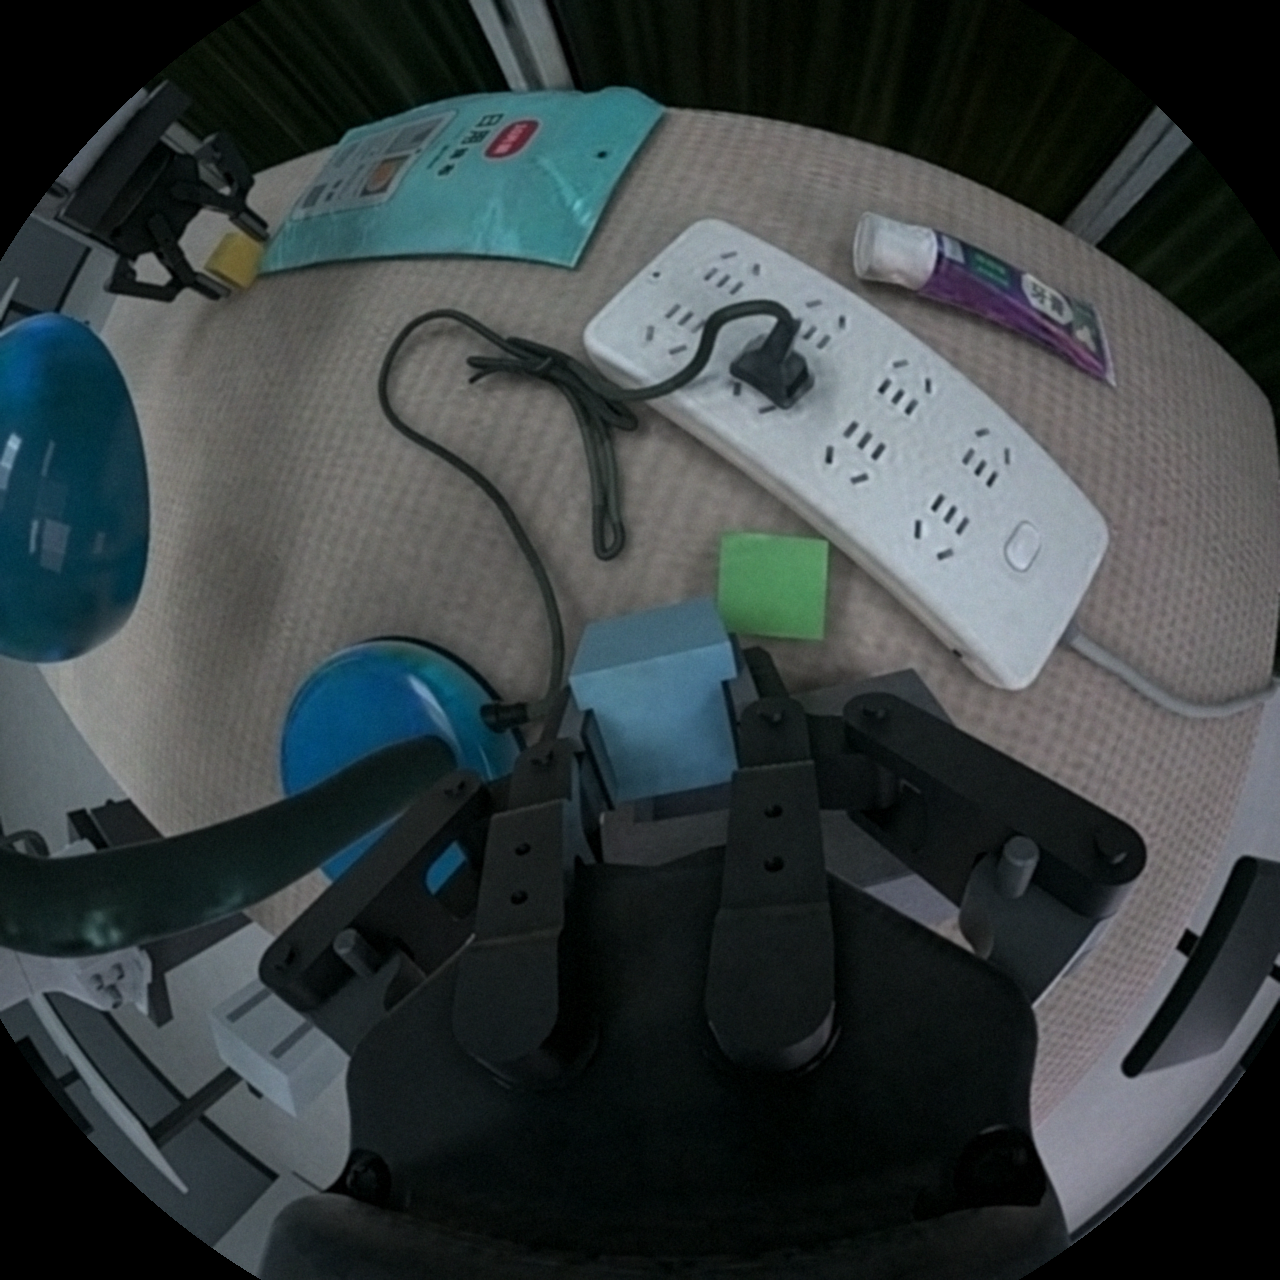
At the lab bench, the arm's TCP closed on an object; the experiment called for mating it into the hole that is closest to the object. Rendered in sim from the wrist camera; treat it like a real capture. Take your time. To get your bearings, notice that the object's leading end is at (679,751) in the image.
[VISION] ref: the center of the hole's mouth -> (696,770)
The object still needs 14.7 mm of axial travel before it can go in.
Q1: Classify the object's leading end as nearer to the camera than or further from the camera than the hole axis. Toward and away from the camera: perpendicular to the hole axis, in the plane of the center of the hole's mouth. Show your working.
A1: Leading end at (679,751), hole at (696,770)
Gap along the axis ≈ 14.7 mm
Pushed straight in, it lands at (690,789)
Its miss has a component of 17.2 px nearer to the camera
Scale that way ≈ 2.27 px/mm
Offset = 17.2 / 2.27 = 7.6 mm
Final answer: Nearer
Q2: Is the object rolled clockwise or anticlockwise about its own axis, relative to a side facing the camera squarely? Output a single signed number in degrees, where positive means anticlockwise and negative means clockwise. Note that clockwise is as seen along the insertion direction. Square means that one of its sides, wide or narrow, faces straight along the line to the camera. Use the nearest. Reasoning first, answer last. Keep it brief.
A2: Across its leading end, its midline runs from (616,763) to (743,738)
Square to the camera, that would run from (616,766) to (742,735)
So it's rolled about 5° clockwise
Final answer: -5
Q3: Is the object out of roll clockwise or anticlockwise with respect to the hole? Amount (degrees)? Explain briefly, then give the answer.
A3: Across its leading end, its midline runs from (616,763) to (743,738)
Matched to the hole, that would run from (616,761) to (744,739)
So it's rolled about 2° anticlockwise
Final answer: Anticlockwise, 2°
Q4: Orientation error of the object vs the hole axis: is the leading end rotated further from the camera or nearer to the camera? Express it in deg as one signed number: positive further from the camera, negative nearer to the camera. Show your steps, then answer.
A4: If it were straight, the object would be seen about 51° from end-on
It's seen about 56° from end-on
Its rear end leans 56 - 51 = 5° further from the camera, so its leading end points nearer to the camera
Final answer: -5
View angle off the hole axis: 49°
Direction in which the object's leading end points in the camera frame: [0.23, 0.90, 0.36]
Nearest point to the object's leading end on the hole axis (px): (687,732)
